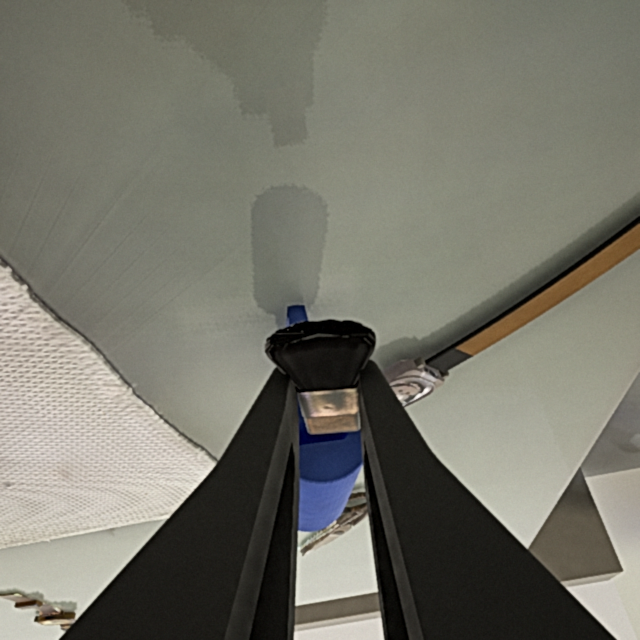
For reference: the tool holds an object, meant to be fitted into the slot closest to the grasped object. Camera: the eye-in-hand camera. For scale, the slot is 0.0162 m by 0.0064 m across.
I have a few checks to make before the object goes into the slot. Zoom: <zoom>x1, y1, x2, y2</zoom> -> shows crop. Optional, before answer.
<zoom>160, 290, 460, 590</zoom>
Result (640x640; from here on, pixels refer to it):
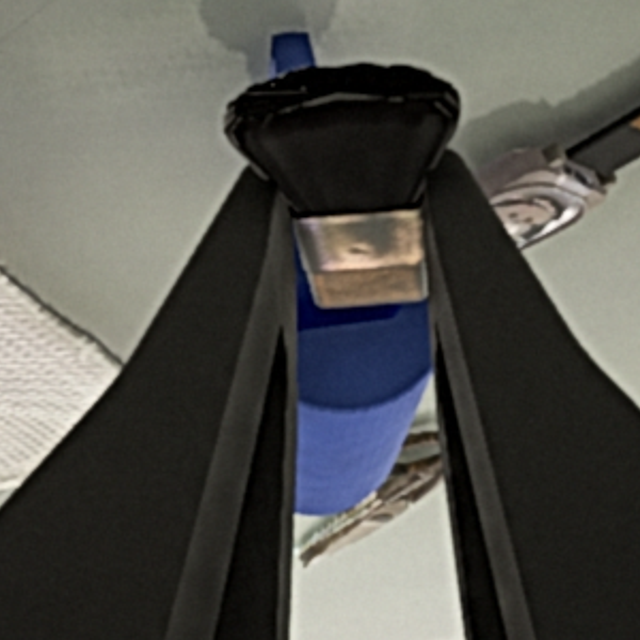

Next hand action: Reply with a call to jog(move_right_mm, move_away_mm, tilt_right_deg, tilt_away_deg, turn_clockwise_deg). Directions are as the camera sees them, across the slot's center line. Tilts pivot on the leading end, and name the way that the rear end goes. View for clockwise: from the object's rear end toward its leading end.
jog(-3.2, 8.6, 10, 4, -8)

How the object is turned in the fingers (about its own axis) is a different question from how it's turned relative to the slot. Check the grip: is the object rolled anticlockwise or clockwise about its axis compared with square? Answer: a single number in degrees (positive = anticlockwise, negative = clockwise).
0.8

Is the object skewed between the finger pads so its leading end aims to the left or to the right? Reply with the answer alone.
right

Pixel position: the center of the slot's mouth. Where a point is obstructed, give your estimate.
[340, 301]

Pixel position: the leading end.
[371, 292]

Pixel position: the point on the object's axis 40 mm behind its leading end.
[337, 86]

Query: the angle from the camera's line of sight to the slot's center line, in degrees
24.8 degrees

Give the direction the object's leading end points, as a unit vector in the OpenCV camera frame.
[0.09, 0.57, 0.82]

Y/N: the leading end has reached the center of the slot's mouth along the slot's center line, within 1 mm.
no

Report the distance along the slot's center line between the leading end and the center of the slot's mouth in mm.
22.6 mm

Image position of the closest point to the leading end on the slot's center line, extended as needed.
[359, 217]

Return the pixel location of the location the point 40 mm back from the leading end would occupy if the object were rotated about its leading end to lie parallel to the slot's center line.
[429, 78]
